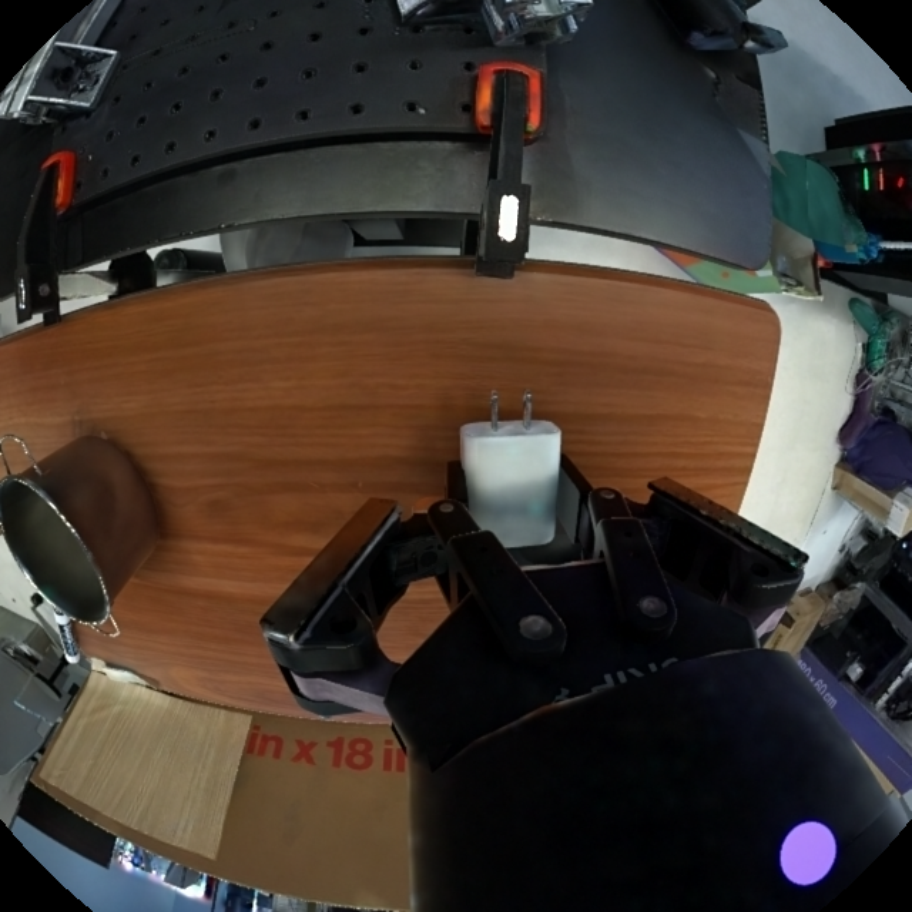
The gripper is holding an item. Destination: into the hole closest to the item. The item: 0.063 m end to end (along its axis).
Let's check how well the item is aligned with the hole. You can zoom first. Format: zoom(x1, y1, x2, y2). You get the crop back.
zoom(310, 320, 650, 660)
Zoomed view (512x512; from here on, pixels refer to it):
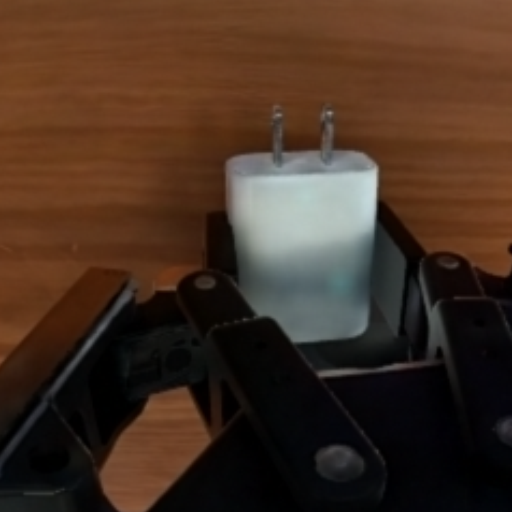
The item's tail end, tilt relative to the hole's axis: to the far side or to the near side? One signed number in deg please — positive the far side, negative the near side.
2
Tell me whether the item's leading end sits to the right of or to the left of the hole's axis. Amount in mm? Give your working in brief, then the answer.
Leading end at [299, 322], hole at [379, 344]
Gap along the axis ≈ 4.4 mm
Pushed straight in, it lands at [296, 334]
Its miss has a component of 83.0 px left
Scale that way ≈ 3.4 px/mm
Offset = 83.0 / 3.4 = 24.4 mm
=> 24.4 mm left
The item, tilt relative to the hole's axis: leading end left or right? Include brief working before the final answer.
Leading end at [299, 322]
50 mm back along its center line: [300, 151]
If it were straight, that would be at [328, 156]
The difference has a component of 28.6 px left
At about 3.89 px/mm, that's 28.6 / 3.89 = 7.4 mm
Its tail end leans asin(7.4 / 50) = 9° that way, so its leading end points right
=> right
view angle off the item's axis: 60°
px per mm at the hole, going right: 3.4
